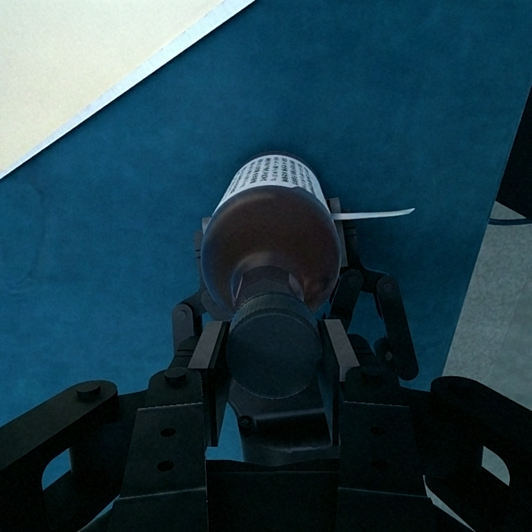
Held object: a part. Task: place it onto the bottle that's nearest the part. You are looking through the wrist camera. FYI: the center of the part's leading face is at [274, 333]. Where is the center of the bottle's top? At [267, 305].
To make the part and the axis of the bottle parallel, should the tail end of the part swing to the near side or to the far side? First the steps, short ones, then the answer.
If it were straight, the part would be seen about 29° from end-on
It's seen about 21° from end-on
Its tail end leans 29 - 21 = 8° to the near side, so its leading end points to the far side
So: far side

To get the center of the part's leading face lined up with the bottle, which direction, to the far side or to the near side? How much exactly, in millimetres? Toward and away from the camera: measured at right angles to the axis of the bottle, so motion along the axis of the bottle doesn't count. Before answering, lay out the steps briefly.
Leading end at [274, 333], bottle at [267, 305]
Gap along the axis ≈ 14.6 mm
Pushed straight on, it lands at [274, 313]
Its miss has a component of 7.5 px to the far side
Scale that way ≈ 2.48 px/mm
Offset = 7.5 / 2.48 = 3.0 mm
So: near side, 3.0 mm

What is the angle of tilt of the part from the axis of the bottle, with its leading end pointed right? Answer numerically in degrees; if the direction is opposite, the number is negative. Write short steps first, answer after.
Leading end at [274, 333]
10 mm back along its center line: [273, 344]
If it were straight, that would be at [273, 348]
The difference has a component of 0.0 px right
At about 3.15 px/mm, that's 0.0 / 3.15 = 0.0 mm
Its tail end leans asin(0.0 / 10) = 0° that way
So: 0
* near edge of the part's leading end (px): [276, 290]
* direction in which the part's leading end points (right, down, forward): [0.02, -0.22, 0.97]
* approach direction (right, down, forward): [0.03, -0.35, 0.94]
